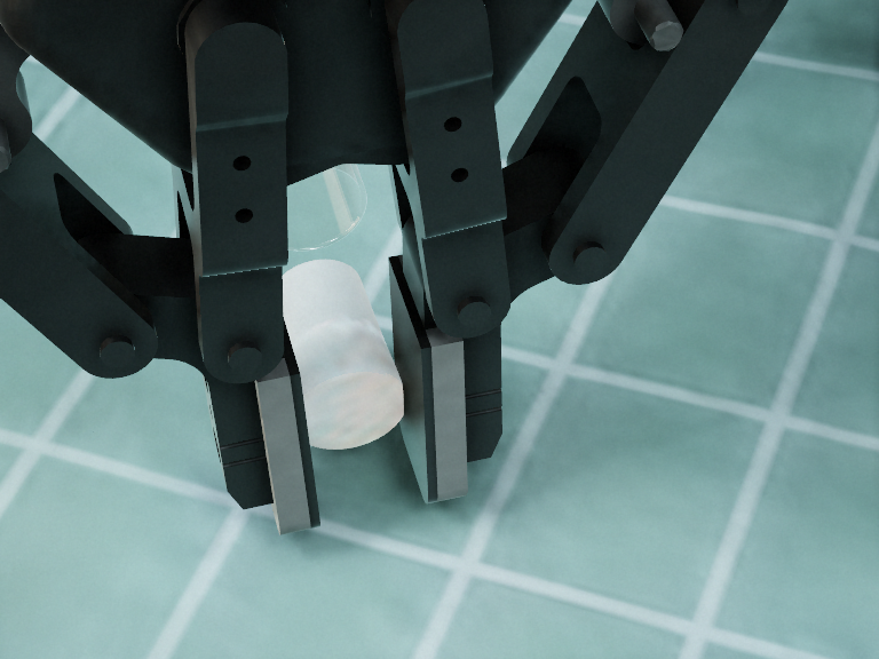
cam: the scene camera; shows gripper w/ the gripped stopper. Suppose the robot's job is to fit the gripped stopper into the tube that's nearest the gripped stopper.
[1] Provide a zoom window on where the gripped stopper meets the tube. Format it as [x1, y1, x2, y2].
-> [100, 60, 500, 460]
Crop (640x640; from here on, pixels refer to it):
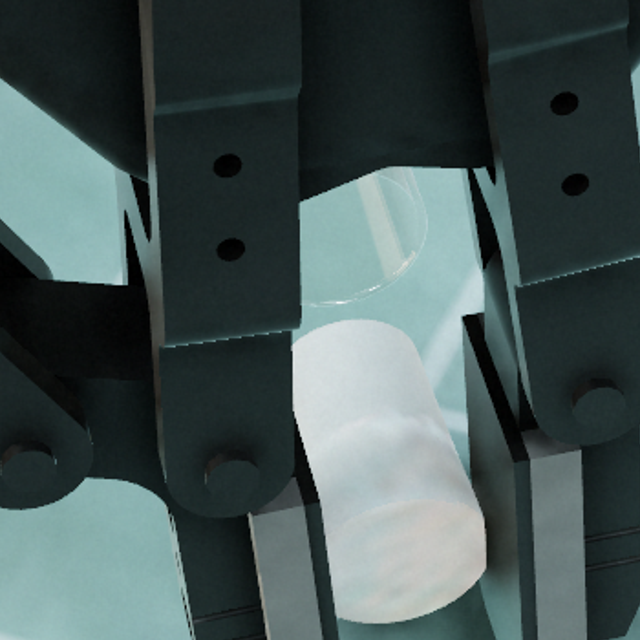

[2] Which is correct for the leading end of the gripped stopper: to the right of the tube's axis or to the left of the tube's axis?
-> left

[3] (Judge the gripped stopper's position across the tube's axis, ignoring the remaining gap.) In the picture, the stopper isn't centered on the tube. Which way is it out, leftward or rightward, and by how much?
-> Leftward, 3.6 mm

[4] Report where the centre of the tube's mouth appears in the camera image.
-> (338, 238)

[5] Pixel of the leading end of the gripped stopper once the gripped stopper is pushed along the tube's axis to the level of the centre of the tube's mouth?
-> (327, 311)

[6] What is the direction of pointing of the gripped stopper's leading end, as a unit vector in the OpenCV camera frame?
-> [-0.24, -0.73, 0.64]

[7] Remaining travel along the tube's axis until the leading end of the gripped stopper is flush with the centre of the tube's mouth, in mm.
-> 9.1 mm

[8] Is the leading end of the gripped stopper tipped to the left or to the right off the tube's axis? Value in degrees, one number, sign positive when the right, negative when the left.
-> 2

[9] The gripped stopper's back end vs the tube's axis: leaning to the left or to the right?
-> left

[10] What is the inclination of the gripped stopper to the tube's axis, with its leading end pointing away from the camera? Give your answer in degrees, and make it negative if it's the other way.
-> -4

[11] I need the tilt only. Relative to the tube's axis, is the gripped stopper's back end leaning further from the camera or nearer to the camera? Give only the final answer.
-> further

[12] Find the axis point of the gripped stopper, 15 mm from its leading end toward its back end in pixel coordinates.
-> (373, 470)

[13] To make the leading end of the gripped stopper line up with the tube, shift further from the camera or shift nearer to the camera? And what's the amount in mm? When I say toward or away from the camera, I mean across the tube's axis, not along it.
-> 9.8 mm nearer

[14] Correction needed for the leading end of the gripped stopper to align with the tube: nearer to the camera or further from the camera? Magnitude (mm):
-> 9.8 mm nearer

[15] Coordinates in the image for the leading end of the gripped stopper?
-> (345, 367)

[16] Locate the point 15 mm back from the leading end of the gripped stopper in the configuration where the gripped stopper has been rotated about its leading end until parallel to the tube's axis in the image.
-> (375, 463)

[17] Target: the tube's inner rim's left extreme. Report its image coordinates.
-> (257, 264)

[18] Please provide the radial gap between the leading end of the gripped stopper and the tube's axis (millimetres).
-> 10.4
